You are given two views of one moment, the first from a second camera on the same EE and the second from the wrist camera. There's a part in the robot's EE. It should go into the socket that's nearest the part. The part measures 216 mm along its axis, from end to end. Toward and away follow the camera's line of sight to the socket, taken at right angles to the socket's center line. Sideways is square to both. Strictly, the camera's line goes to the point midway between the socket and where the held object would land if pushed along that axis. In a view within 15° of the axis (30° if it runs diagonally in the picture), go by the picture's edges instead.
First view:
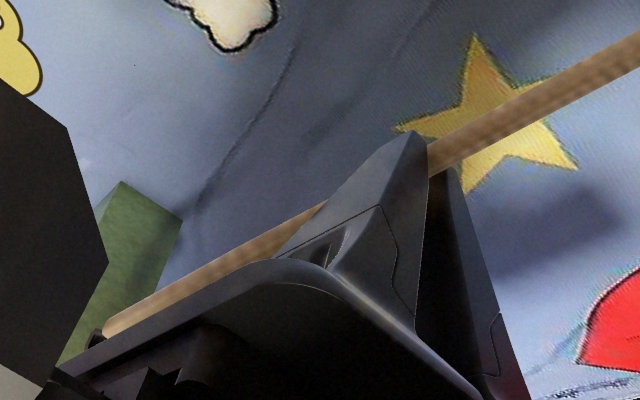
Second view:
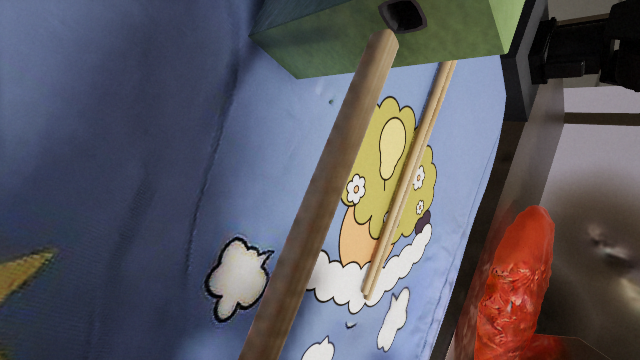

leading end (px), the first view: [111, 331]
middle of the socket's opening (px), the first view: [103, 347]
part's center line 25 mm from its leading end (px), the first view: [154, 307]
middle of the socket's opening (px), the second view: [402, 16]
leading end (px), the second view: [385, 37]
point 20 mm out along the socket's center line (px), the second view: [374, 87]
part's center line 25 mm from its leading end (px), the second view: [352, 121]
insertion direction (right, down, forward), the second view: [0.37, -0.92, 0.15]
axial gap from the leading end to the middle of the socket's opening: 4.6 mm
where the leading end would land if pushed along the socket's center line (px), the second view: [392, 22]
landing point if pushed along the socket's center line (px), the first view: [104, 336]
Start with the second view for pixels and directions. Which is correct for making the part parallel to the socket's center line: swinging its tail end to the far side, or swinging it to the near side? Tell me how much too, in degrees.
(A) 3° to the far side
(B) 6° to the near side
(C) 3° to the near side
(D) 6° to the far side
D
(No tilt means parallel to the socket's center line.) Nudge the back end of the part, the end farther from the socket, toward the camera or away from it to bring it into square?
Away from it
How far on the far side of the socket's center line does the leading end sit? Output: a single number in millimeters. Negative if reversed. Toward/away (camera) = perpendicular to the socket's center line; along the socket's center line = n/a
3.2
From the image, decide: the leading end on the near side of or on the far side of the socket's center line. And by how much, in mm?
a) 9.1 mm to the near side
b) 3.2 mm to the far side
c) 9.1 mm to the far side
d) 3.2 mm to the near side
b
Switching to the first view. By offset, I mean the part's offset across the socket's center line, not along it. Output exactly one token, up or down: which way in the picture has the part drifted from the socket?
up
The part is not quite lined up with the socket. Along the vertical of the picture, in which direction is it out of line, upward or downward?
Upward
